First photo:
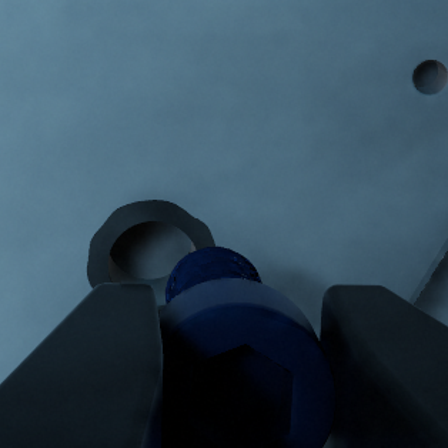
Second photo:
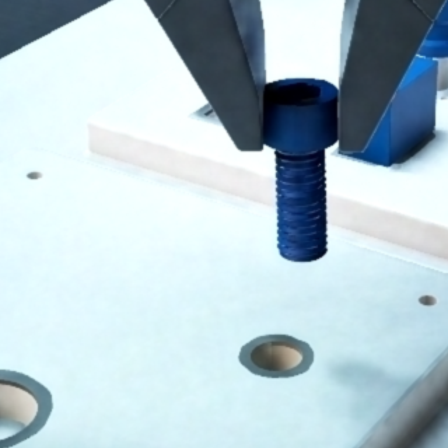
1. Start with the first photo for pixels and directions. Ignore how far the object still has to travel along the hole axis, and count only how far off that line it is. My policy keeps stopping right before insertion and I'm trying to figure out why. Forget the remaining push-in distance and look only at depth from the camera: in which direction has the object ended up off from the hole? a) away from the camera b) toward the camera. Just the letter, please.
b
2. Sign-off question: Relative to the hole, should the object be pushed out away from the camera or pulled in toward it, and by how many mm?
Out away from the camera, 2 mm
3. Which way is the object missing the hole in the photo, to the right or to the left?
It's missing it to the right.
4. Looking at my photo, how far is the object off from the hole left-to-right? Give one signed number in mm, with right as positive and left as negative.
+5 mm
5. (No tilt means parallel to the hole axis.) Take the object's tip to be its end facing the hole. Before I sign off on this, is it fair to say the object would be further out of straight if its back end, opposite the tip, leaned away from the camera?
No
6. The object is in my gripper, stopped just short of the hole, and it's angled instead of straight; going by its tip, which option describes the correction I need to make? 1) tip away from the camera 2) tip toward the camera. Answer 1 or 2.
2
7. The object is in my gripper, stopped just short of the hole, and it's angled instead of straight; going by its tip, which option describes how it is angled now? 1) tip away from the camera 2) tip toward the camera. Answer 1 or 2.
1
